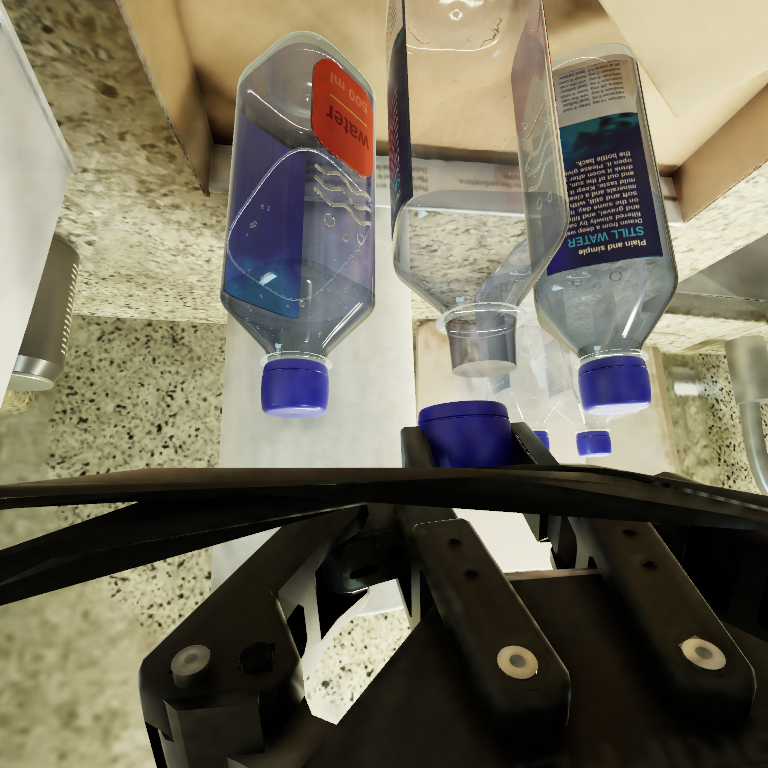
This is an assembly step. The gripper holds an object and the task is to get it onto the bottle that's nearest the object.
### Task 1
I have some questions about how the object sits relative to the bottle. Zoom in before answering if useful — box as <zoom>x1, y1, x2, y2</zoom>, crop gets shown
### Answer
<zoom>360, 280, 580, 500</zoom>
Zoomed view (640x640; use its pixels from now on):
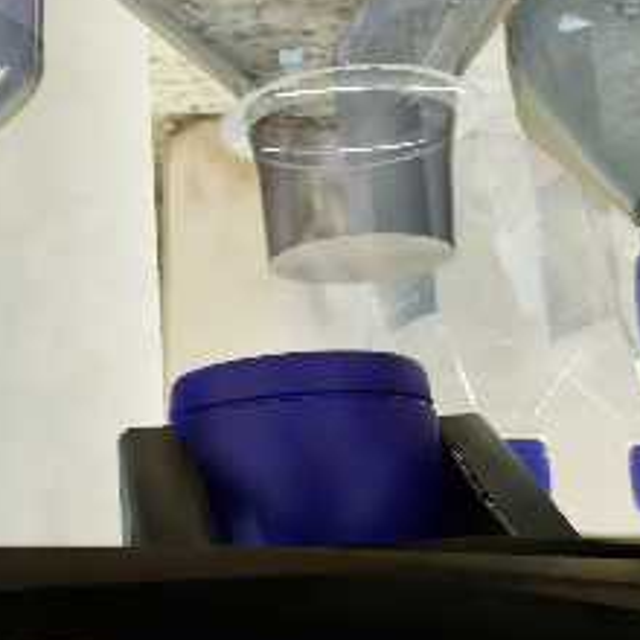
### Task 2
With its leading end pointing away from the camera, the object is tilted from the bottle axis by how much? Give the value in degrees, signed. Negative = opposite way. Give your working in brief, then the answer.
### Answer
If it were straight, the object would be seen about 79° from end-on
It's seen about 80° from end-on
Its back end leans 80 - 79 = 1° farther from the camera, so its leading end points closer to the camera
Answer: -1
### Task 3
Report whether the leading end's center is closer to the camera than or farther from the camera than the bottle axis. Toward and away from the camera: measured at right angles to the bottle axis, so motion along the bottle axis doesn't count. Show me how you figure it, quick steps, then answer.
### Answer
Leading end at [296, 375], bottle at [360, 261]
Gap along the axis ≈ 16.5 mm
Pushed straight on, it lands at [287, 238]
Its miss has a component of 28.4 px closer to the camera
Scale that way ≈ 2.27 px/mm
Offset = 28.4 / 2.27 = 12.5 mm
Answer: Closer
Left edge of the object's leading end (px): [170, 385]
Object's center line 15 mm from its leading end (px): [307, 506]
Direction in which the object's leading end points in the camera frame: [-0.05, -0.97, 0.24]
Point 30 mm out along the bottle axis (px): [379, 502]
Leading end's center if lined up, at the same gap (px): [370, 391]
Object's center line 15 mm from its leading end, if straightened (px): [304, 506]
